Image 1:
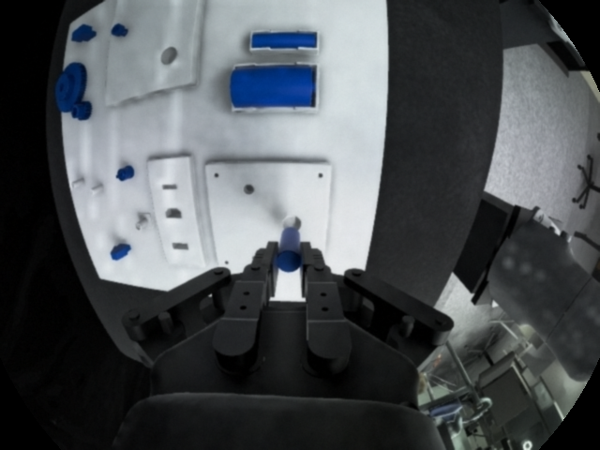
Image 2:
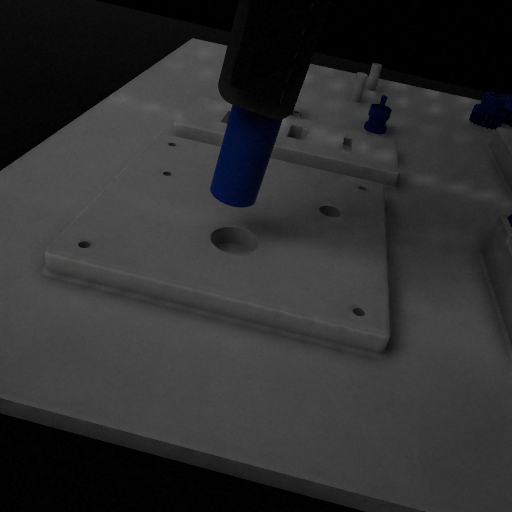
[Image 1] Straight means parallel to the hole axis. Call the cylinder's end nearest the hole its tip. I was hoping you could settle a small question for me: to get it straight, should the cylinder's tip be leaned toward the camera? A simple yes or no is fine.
Yes
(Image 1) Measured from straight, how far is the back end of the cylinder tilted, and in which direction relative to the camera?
7°, toward the camera
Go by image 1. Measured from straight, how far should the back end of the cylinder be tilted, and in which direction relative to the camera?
7°, away from the camera
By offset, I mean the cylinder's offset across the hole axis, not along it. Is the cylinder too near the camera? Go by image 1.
No
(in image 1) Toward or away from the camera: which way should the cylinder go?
Toward the camera
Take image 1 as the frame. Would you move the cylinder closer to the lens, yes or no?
Yes
